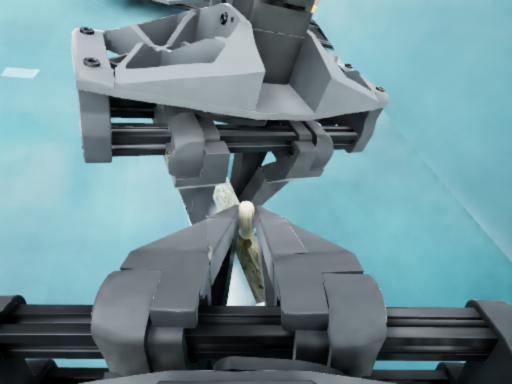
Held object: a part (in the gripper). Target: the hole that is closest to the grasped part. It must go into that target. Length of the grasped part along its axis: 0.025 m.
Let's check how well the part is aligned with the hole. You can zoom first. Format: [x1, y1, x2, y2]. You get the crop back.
[210, 180, 310, 280]
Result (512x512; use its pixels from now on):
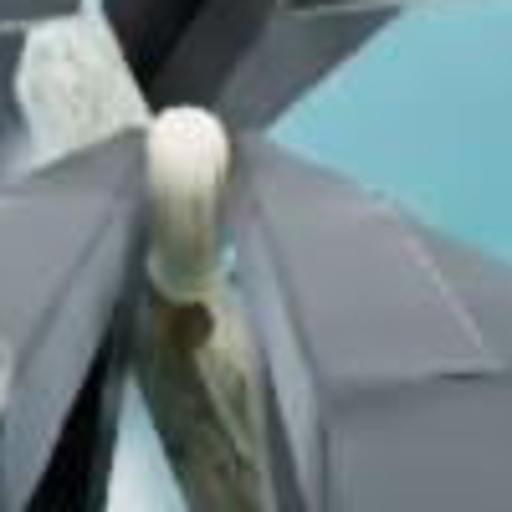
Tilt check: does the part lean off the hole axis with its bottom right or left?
right
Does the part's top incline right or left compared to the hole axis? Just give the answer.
left
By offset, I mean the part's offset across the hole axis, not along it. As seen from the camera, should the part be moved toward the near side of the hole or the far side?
near
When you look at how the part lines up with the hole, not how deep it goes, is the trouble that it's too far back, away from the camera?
Yes
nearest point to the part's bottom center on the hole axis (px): (191, 297)
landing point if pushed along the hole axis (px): (177, 305)
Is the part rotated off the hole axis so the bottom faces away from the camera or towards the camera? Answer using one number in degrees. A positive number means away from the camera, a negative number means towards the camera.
+6.8
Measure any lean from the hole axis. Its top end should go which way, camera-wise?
Away from the camera.
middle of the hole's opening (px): (180, 320)
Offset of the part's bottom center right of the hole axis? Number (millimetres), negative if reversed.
-1.0
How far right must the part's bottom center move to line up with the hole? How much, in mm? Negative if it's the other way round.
+1.0
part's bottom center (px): (187, 282)
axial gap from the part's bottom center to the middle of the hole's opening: 4.3 mm
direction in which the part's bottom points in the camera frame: [-0.02, 0.70, 0.71]
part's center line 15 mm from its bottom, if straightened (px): (227, 192)
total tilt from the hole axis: 15.9°
